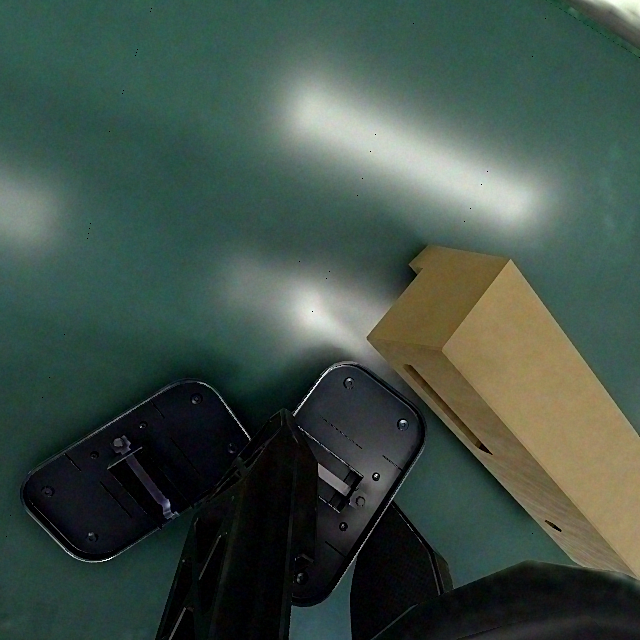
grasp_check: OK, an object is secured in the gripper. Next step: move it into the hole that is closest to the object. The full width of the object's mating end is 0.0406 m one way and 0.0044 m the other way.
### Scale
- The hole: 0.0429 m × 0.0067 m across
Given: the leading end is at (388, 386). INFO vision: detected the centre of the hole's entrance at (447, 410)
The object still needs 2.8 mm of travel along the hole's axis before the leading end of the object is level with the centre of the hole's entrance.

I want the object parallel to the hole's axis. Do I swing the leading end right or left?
Right
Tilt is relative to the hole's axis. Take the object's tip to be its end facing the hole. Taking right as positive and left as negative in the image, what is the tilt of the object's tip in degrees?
-3.3°
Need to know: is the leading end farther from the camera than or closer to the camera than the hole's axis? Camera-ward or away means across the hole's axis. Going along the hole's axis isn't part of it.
Farther
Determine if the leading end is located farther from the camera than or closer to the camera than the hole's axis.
Farther
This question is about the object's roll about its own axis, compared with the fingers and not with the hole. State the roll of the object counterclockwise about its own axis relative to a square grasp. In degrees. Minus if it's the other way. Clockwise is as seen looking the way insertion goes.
+20.1
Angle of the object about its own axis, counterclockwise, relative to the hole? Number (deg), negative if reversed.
+20.6
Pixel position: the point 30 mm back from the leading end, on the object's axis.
(336, 462)
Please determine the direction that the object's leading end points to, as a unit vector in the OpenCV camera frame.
[0.59, -0.76, 0.27]
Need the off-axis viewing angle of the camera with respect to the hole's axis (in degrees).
74.2°
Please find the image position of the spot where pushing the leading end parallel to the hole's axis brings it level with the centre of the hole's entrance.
(394, 379)
